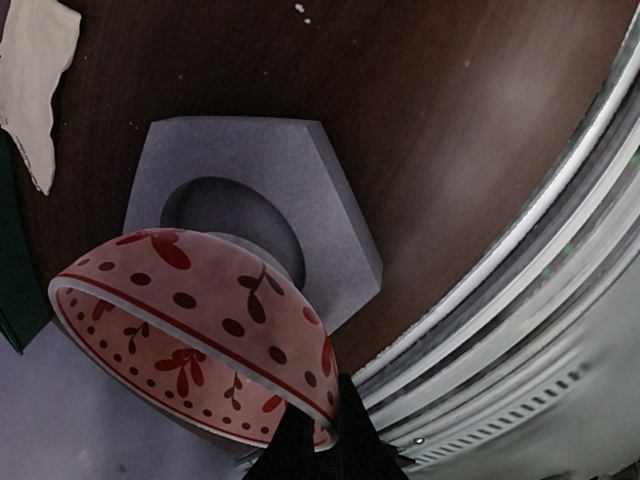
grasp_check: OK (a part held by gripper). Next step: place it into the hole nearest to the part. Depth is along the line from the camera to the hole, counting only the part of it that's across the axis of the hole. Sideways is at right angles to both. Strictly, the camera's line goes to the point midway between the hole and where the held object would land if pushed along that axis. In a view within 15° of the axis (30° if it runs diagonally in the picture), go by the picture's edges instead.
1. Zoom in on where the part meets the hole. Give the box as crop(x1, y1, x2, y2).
crop(30, 140, 360, 470)
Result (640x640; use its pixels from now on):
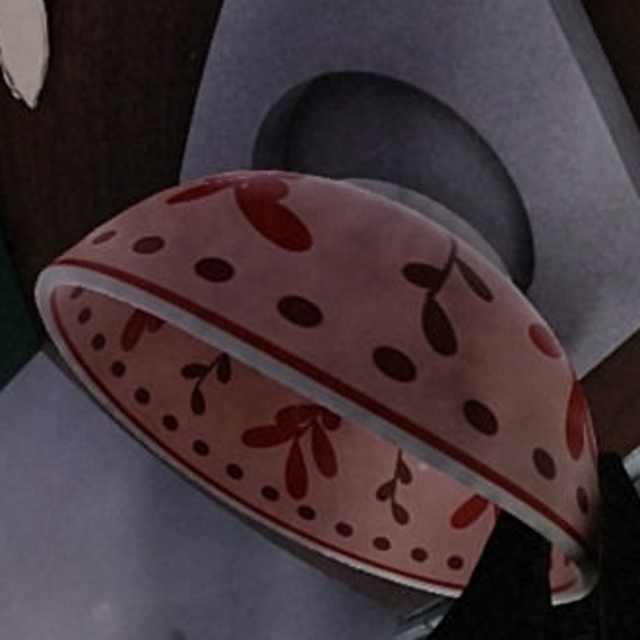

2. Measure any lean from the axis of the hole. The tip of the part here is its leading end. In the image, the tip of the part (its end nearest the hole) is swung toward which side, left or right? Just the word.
left

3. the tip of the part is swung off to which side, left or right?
left

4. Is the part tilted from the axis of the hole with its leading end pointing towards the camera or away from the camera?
towards

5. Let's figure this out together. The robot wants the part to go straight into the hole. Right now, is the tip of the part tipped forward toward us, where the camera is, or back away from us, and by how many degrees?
Forward toward us, 8 degrees.

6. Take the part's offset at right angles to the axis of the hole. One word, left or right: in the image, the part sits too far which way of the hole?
right

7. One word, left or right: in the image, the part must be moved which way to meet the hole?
left

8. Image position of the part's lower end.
x=400, y=275

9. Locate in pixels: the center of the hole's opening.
x=376, y=231

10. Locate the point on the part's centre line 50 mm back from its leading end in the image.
x=300, y=464

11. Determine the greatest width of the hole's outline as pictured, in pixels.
324 px

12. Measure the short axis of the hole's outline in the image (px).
237 px

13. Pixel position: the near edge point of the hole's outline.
x=468, y=122

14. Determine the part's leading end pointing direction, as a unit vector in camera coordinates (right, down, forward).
[0.22, -0.62, 0.75]

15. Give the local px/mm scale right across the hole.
4.1

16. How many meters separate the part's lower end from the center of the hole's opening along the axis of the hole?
0.0075 m

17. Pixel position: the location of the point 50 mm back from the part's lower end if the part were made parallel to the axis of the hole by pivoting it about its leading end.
x=277, y=433

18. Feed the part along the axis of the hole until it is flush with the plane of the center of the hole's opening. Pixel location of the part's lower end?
x=414, y=257

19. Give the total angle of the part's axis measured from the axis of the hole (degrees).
12°
